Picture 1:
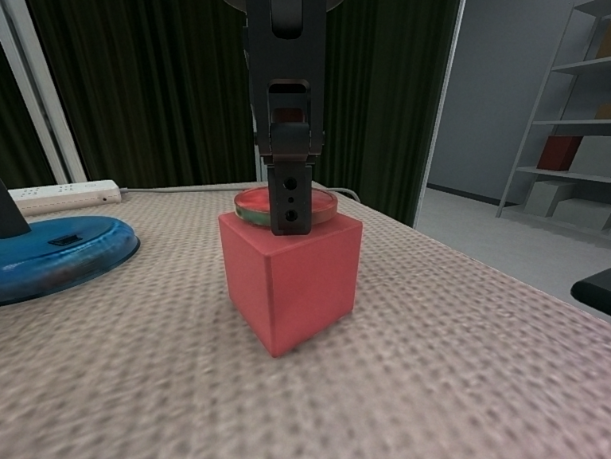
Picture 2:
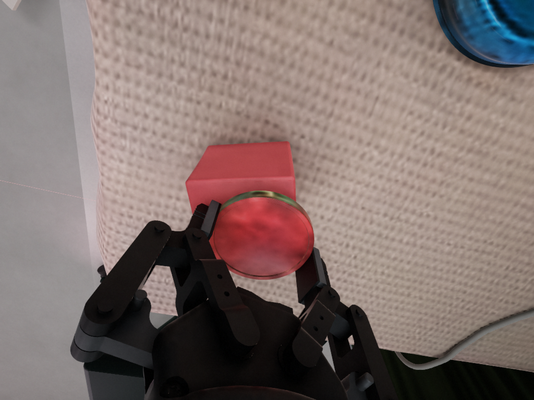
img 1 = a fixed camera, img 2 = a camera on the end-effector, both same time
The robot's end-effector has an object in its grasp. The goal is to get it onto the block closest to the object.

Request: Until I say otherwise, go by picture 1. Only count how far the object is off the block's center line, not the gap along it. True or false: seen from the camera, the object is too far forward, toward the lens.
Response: False

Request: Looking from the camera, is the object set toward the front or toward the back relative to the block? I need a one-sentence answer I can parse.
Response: It is set toward the back.
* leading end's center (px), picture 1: (286, 208)
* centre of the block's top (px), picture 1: (288, 217)
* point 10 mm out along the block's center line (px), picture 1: (287, 202)
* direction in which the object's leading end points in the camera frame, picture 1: [-0.03, 0.92, 0.39]
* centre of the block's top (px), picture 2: (245, 225)
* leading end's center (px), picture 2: (261, 234)
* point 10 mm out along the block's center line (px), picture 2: (244, 234)
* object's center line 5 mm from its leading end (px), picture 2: (261, 239)
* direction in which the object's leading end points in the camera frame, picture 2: [0.03, -0.51, 0.86]
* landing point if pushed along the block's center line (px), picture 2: (261, 232)
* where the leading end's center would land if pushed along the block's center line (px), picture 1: (287, 211)
